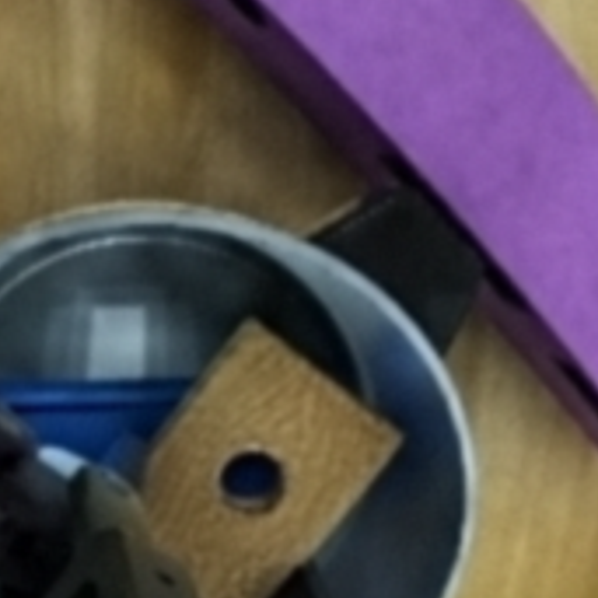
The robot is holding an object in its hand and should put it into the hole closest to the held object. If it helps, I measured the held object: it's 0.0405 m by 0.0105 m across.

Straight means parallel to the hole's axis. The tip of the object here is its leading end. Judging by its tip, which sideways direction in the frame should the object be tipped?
Right
